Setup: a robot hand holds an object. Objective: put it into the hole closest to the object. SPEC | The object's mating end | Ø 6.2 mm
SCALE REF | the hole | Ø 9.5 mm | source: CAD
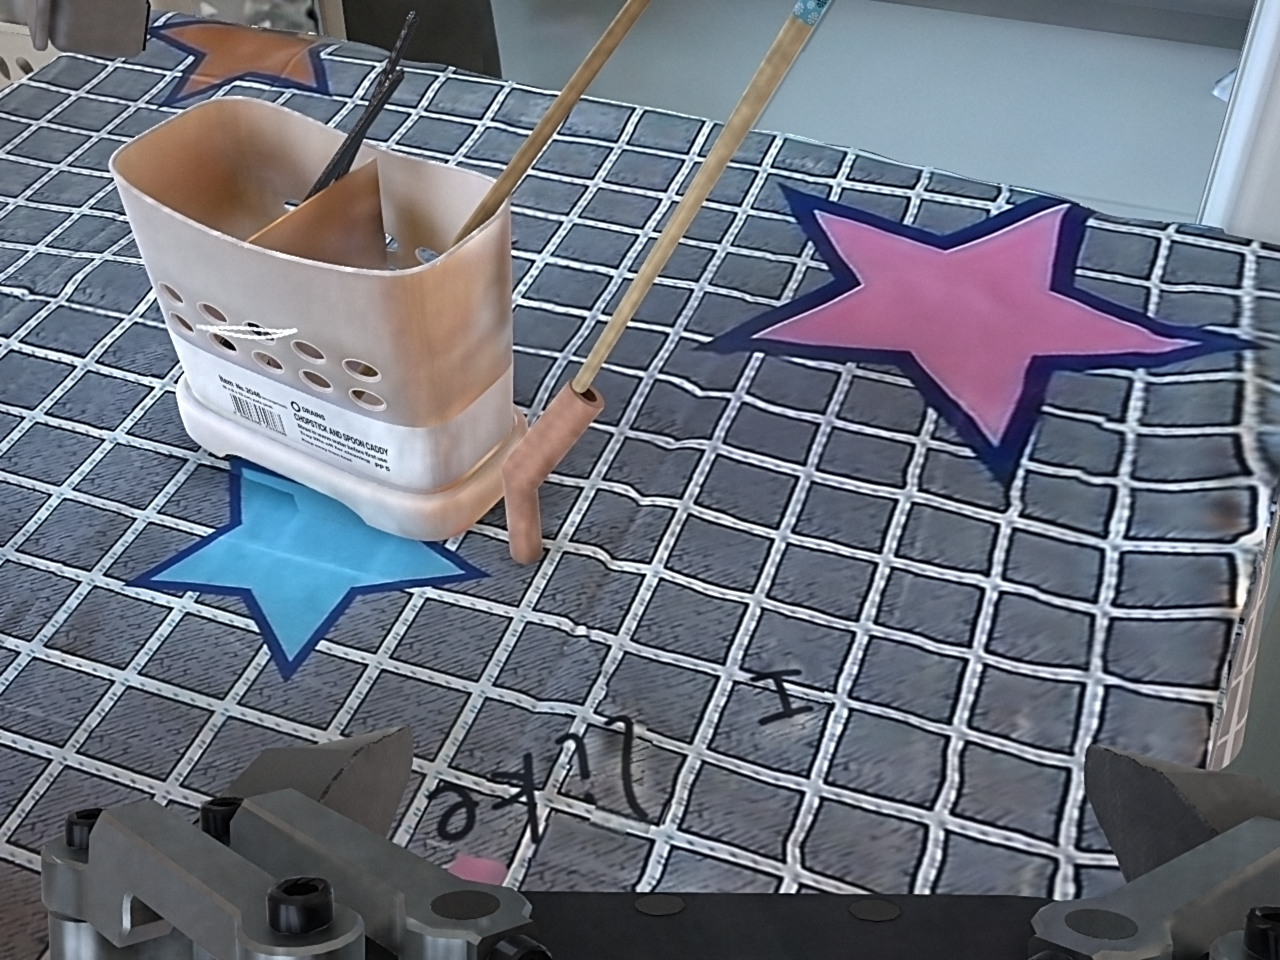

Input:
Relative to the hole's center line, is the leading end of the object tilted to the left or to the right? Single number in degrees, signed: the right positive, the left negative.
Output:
6.5

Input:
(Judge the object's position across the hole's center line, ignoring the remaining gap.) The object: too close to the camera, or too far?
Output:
Too close

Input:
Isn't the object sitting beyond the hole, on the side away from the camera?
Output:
No

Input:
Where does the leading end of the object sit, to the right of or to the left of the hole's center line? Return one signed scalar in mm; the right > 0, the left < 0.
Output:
-3.7
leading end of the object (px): x=577, y=388
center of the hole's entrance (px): x=586, y=393
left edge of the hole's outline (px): x=576, y=385
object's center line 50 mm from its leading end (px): x=642, y=283
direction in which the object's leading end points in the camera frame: [-0.49, 0.74, 0.46]
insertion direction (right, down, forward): [-0.58, 0.68, 0.44]
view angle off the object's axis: 64.0°
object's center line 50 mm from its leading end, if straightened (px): x=655, y=291
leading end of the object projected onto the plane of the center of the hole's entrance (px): x=573, y=394
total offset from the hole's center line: 8.9 mm
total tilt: 6.6°
